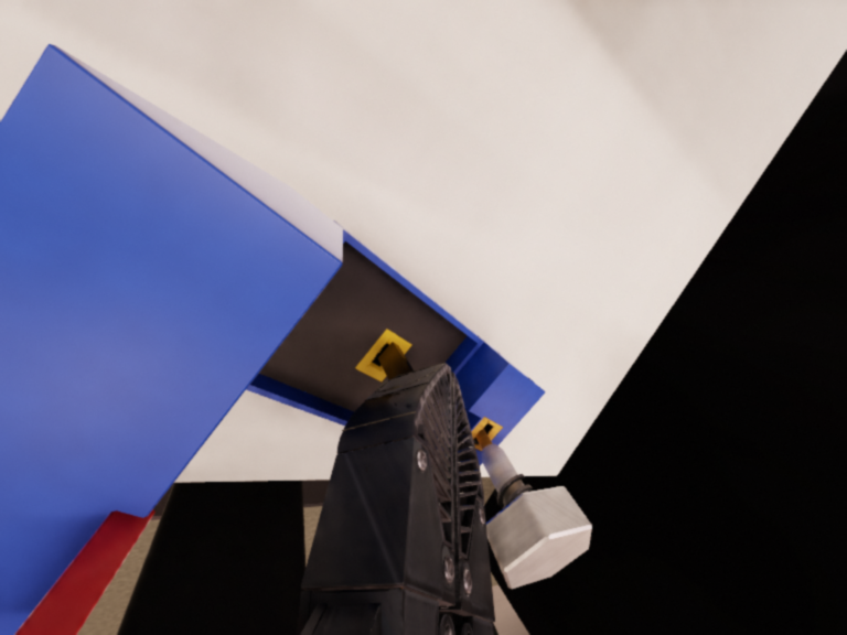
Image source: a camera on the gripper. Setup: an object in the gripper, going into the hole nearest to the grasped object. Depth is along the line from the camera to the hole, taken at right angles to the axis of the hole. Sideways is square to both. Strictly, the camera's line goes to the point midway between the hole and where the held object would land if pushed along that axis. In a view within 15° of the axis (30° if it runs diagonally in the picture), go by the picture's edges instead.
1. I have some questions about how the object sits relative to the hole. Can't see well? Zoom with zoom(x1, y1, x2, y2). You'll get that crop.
zoom(320, 270, 440, 390)
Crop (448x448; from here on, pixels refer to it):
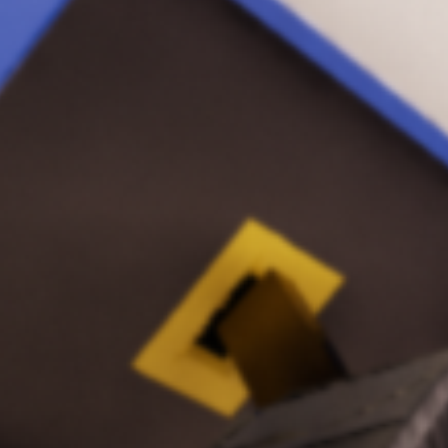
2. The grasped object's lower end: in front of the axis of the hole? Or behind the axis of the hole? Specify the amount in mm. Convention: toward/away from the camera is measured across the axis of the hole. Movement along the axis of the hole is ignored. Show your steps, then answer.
Leading end at [255, 304], hole at [240, 322]
Gap along the axis ≈ 0.7 mm
Pushed straight in, it lands at [253, 302]
Its miss has a component of 11.3 px toward the viewer
Scale that way ≈ 6.03 px/mm
Offset = 11.3 / 6.03 = 1.9 mm
So: in front, 1.9 mm
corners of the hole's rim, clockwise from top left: [252, 268], [294, 294], [228, 373], [185, 350]
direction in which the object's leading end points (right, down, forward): [-0.38, -0.41, 0.83]
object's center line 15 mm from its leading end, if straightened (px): [287, 364]
